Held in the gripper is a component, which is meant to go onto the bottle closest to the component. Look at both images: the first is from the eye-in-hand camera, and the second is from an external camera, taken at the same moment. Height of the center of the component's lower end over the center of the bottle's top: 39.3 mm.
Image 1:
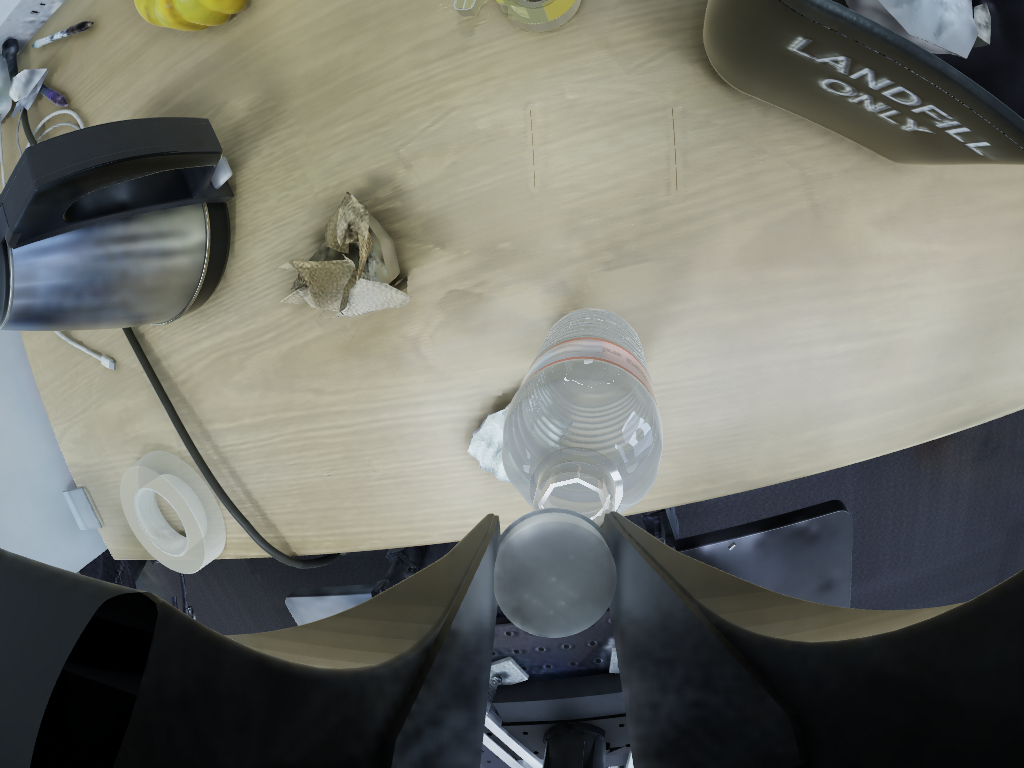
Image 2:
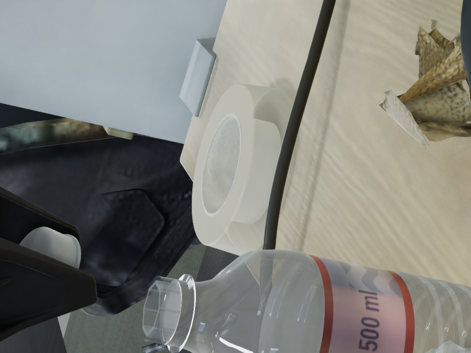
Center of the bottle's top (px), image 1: (573, 509)
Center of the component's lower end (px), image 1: (552, 567)
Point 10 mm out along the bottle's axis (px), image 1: (571, 526)
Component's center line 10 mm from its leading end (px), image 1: (554, 580)
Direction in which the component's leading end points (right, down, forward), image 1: [0.03, 0.07, 1.00]
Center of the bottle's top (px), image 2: (151, 308)
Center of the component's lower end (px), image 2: (56, 271)
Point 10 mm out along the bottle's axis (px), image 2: (126, 304)
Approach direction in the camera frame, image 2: [0.93, 0.20, 0.32]
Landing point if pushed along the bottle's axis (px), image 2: (156, 289)
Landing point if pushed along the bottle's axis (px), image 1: (567, 486)
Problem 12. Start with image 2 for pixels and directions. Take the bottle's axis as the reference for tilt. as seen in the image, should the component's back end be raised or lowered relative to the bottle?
it should be lowered.
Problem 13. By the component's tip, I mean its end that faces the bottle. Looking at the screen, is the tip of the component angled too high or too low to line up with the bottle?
Too low
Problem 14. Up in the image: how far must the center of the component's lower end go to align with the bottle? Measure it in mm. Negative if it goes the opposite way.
-7
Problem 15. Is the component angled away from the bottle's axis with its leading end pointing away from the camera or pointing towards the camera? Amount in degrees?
Away, 20 degrees
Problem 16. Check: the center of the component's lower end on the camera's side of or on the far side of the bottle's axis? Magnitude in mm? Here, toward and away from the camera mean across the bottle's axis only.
Camera's side, 3 mm
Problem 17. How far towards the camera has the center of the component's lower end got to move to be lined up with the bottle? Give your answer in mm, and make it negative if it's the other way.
-3
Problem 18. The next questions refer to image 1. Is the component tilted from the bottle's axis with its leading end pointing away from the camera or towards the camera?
Away
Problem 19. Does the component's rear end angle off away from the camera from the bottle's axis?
No
